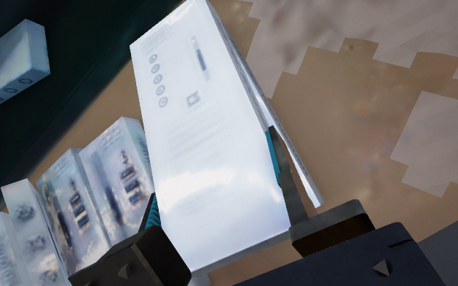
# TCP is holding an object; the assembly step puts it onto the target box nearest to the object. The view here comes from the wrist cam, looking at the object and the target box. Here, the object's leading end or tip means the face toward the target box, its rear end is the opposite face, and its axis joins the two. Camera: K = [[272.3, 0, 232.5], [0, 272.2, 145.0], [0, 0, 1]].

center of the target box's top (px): (225, 123)
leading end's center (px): (209, 120)
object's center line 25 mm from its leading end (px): (191, 108)
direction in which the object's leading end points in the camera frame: [0.46, 0.32, 0.83]
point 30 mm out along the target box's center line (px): (210, 119)
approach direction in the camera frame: [0.41, 0.05, 0.91]
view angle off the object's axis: 41°
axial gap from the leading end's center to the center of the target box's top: 0.0471 m
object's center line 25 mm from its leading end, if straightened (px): (192, 116)
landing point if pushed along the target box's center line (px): (232, 127)

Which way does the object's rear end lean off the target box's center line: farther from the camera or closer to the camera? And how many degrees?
farther, 9°

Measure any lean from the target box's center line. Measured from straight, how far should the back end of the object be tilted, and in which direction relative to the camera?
9°, toward the camera

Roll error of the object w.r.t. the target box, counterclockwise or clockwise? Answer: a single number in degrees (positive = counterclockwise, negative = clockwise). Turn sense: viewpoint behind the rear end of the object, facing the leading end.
-1

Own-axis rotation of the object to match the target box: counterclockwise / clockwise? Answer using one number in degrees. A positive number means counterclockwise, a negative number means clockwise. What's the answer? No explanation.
1

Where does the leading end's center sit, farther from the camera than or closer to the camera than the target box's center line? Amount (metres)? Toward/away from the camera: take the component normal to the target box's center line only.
closer, 0.0088 m

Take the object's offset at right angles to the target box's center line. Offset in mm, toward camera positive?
8.8 mm
